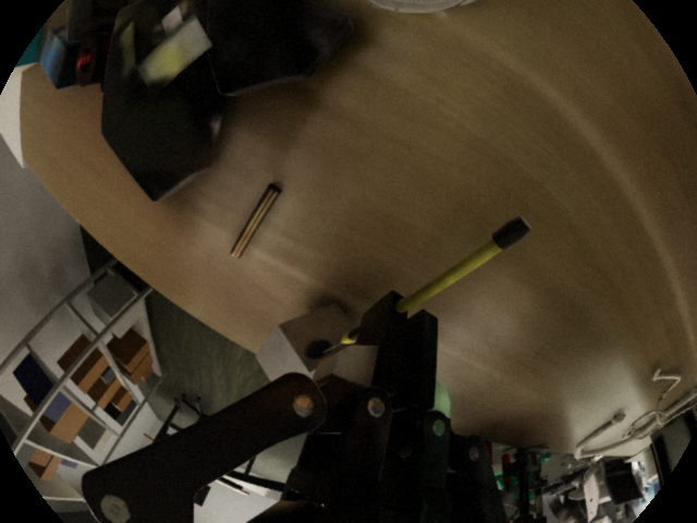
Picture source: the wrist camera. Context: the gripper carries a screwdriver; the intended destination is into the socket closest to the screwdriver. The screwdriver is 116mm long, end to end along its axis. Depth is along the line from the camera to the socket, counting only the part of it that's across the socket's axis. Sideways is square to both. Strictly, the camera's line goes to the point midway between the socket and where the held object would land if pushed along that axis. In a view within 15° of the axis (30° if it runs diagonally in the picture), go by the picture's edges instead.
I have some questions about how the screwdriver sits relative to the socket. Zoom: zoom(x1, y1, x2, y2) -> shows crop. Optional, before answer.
zoom(260, 290, 370, 400)
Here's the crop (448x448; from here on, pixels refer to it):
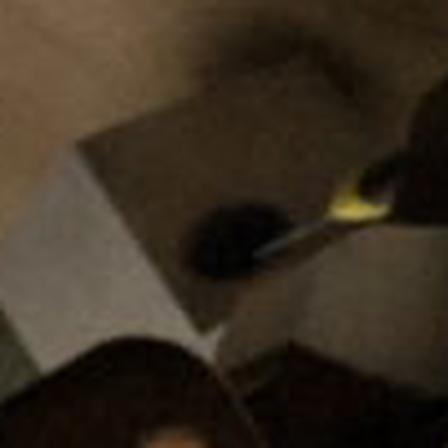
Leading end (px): (250, 257)
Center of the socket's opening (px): (238, 241)
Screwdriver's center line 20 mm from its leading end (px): (324, 216)
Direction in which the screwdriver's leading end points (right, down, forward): [-0.51, 0.51, 0.69]
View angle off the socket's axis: 39°
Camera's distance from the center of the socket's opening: 15.5 cm
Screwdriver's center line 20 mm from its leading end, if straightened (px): (330, 187)
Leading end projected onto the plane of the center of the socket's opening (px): (228, 276)
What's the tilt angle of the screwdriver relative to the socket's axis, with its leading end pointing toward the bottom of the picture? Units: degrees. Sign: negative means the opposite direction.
-6
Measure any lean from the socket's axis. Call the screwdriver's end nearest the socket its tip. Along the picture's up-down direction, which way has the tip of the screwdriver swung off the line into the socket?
Upward
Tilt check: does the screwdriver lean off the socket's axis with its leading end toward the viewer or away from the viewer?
Away
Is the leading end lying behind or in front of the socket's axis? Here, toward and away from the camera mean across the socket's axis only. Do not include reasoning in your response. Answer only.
In front
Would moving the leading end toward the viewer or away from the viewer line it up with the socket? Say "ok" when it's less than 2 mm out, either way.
Away
